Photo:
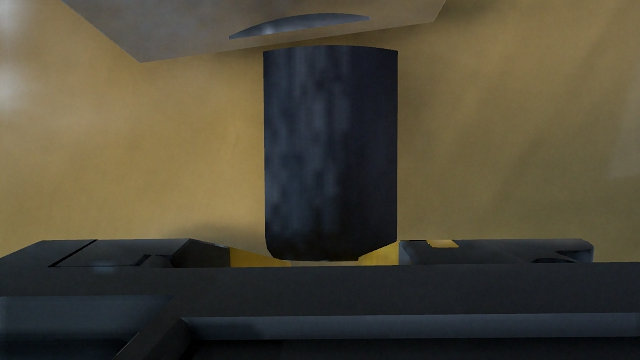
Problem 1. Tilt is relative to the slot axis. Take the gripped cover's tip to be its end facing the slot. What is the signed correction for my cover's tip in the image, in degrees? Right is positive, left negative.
-8°
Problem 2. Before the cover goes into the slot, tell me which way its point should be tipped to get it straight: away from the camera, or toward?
Away
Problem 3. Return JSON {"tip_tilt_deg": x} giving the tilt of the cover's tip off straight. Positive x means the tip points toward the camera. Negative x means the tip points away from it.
{"tip_tilt_deg": 7}
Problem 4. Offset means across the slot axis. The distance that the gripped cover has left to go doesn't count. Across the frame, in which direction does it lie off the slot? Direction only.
right
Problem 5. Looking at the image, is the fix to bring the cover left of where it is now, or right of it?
The fix is to bring it left.
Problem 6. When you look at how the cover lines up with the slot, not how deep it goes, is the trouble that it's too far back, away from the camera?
Yes
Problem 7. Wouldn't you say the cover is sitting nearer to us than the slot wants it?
No
